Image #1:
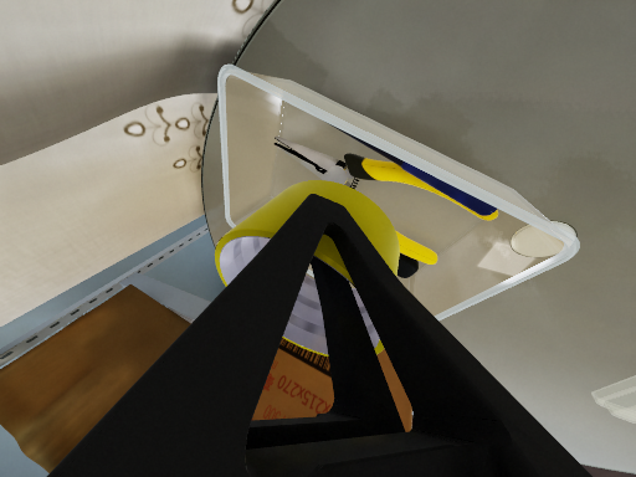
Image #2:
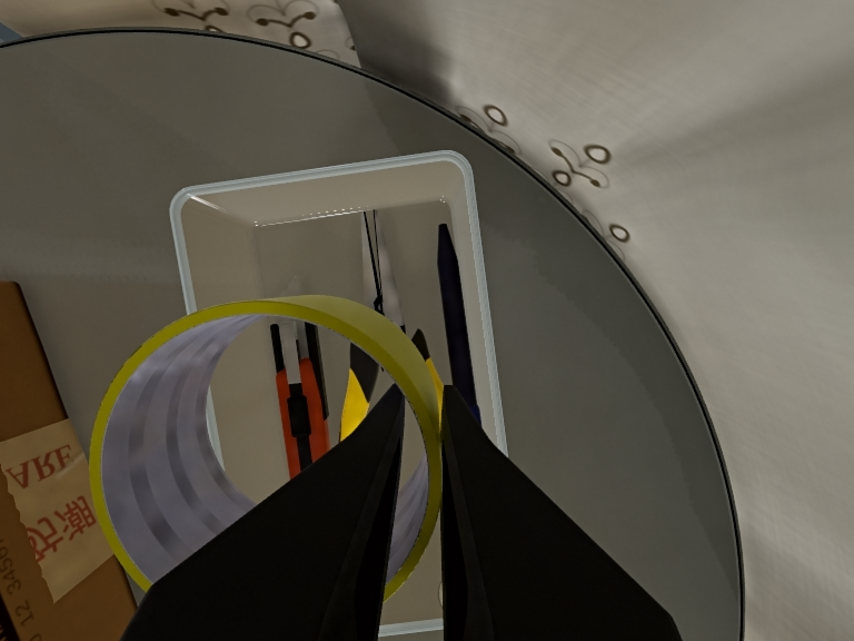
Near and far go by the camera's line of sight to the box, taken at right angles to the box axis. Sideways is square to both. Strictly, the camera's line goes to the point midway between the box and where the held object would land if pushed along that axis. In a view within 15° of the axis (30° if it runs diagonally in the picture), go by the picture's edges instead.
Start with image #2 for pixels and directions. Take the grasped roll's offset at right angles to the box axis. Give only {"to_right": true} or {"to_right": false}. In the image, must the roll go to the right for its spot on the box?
{"to_right": true}

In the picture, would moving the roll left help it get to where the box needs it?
No

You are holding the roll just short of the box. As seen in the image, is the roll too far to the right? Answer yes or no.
No

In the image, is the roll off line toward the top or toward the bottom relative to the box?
Toward the bottom
